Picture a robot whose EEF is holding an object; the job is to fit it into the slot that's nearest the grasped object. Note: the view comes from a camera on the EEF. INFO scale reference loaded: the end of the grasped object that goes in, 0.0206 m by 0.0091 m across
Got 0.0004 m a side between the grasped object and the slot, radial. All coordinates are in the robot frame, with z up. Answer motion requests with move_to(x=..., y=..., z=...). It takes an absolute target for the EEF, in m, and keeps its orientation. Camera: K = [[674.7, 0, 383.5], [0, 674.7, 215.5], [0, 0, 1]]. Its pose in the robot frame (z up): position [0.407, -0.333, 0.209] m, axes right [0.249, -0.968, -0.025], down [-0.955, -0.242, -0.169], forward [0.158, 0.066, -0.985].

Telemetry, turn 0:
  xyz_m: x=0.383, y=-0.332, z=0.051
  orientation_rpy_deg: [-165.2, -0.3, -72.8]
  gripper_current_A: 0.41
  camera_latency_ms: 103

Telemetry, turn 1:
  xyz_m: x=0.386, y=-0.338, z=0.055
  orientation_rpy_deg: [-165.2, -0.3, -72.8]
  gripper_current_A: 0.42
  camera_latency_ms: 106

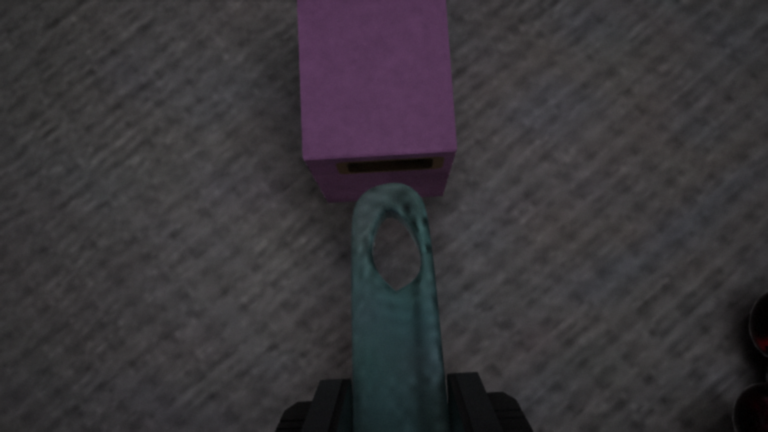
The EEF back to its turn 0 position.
move_to(x=0.383, y=-0.332, z=0.051)

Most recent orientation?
[-165.2, -0.3, -72.8]

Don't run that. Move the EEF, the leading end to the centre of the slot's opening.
move_to(x=0.391, y=-0.337, z=0.055)
